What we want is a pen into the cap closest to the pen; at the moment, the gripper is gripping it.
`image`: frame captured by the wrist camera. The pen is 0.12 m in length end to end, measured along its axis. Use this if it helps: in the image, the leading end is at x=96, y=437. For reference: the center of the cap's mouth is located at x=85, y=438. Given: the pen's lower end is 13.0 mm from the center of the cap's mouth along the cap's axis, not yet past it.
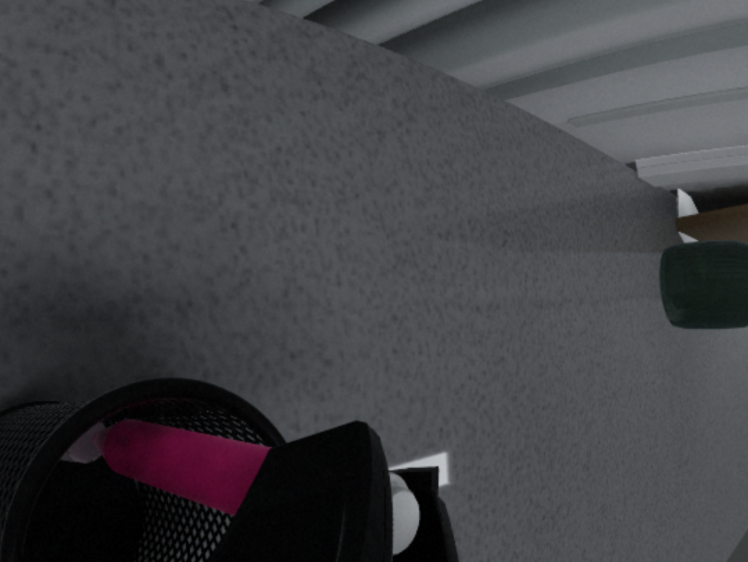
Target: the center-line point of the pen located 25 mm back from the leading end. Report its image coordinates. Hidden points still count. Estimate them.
x=132, y=448
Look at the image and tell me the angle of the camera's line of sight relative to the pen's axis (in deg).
24°
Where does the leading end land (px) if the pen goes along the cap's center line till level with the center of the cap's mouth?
x=80, y=436
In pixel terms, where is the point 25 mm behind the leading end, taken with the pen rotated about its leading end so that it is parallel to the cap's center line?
x=133, y=440
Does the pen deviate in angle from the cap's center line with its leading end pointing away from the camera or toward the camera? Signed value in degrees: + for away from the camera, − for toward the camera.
0
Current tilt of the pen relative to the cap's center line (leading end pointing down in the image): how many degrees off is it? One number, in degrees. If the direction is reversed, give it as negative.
-5
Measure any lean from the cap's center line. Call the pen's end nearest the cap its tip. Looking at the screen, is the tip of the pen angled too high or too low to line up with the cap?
Too high
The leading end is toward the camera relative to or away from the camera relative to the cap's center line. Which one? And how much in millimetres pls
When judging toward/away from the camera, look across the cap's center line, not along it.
toward, 2 mm
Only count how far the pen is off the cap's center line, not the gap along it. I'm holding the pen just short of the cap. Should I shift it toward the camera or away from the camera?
I should shift it away from the camera.
